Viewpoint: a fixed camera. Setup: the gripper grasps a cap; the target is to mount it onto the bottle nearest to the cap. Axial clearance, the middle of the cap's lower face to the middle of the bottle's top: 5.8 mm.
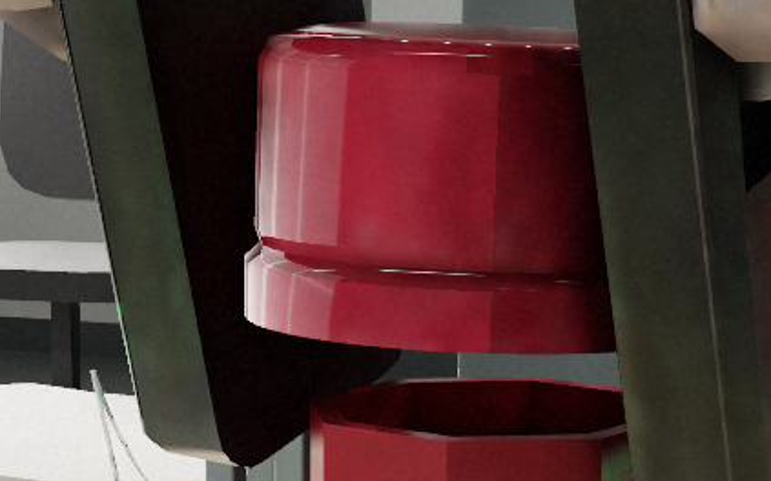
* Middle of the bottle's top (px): (494, 406)
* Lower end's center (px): (481, 319)
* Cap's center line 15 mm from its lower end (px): (489, 76)
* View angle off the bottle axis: 80 degrees
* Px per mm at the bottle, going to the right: 15.8
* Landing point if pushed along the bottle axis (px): (480, 410)
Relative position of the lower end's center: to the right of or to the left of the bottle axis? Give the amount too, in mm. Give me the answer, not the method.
Left, 0.9 mm
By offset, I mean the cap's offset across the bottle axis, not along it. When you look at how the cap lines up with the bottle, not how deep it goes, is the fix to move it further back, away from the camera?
Yes
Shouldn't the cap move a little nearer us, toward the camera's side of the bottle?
No
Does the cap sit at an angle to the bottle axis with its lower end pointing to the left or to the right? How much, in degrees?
Left, 1 degree
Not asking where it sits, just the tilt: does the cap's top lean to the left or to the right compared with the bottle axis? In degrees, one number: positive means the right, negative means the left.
1
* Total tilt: 1 degree
